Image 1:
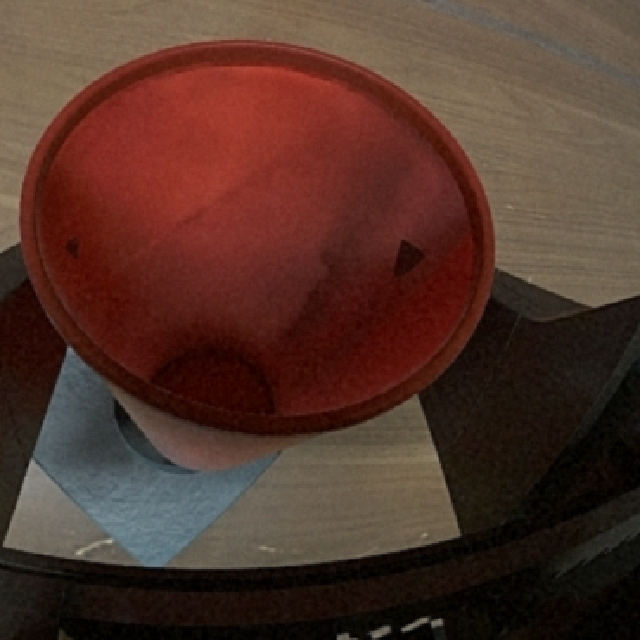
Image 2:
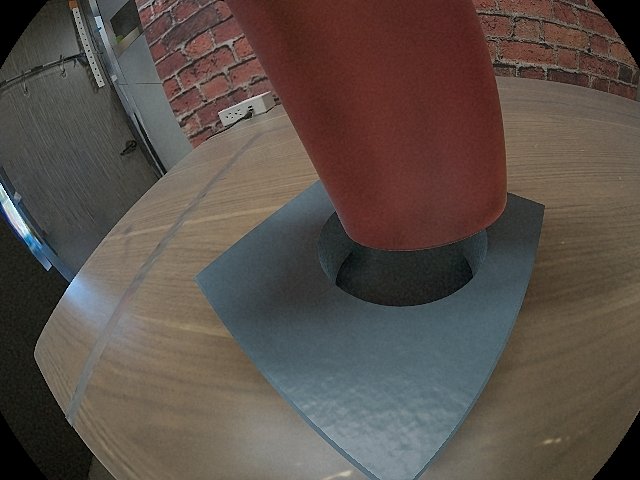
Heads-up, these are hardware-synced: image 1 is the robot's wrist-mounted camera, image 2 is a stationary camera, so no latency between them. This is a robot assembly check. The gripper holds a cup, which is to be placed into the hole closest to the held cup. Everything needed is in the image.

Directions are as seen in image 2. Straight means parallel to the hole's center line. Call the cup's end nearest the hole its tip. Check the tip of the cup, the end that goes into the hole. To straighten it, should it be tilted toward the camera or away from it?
Away from it

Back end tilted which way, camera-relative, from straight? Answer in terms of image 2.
Away from the camera.

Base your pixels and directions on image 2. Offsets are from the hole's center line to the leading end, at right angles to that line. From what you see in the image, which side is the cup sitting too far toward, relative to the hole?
The right

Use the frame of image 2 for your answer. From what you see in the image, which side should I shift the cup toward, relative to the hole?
The left

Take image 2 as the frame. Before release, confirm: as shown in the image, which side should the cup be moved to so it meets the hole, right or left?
Left

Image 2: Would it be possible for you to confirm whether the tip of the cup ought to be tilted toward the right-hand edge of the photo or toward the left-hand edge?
It ought to be tilted toward the left-hand edge.

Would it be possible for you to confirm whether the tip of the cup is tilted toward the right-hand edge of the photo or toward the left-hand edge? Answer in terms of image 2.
It is tilted toward the right-hand edge.

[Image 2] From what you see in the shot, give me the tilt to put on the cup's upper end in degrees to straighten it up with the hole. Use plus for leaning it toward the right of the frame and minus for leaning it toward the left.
10°
